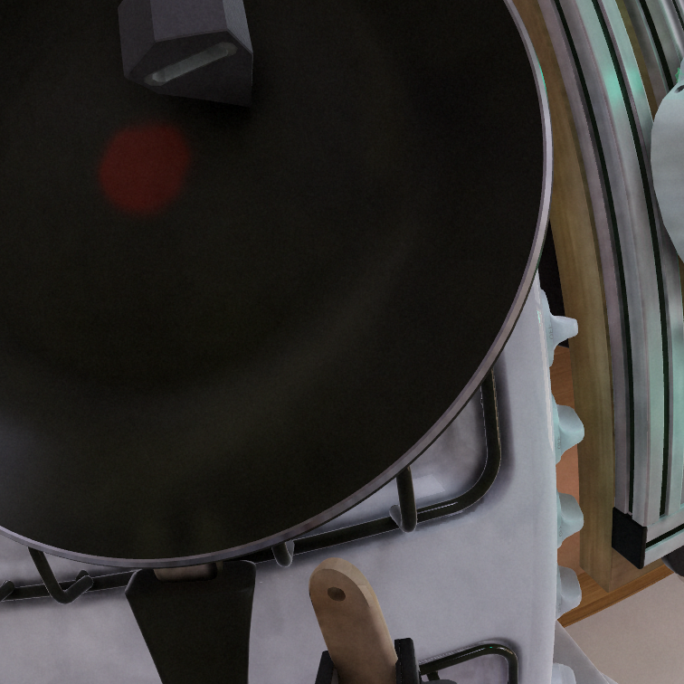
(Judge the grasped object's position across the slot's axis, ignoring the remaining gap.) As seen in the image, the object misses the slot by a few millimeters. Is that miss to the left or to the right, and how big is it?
To the right, 5.1 mm
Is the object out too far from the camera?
No
